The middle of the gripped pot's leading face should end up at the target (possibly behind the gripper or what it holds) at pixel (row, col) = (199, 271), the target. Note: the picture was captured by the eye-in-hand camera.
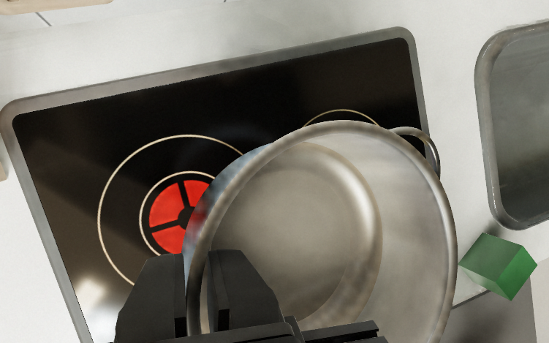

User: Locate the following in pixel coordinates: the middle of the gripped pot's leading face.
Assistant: [286, 248]
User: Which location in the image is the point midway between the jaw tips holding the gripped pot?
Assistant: [195, 275]
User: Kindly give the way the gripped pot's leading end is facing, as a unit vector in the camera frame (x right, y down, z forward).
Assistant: [-0.44, -0.03, 0.90]
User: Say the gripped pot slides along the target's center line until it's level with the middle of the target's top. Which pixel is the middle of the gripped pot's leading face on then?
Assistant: [258, 218]
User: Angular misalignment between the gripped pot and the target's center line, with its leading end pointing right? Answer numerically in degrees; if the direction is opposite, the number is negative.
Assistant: -8
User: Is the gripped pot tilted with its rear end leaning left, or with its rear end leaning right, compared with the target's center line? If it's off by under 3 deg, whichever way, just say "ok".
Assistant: right
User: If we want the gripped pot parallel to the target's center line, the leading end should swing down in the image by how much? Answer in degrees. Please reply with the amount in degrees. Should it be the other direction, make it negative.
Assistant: -4
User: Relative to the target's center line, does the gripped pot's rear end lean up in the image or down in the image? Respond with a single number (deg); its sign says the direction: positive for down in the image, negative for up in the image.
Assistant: -4
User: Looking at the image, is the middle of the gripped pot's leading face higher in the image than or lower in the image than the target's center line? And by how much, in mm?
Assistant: lower, 12.7 mm
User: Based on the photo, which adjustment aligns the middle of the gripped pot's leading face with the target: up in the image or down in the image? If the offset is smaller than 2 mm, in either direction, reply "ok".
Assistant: up
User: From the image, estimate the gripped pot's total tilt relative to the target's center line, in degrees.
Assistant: 9 deg
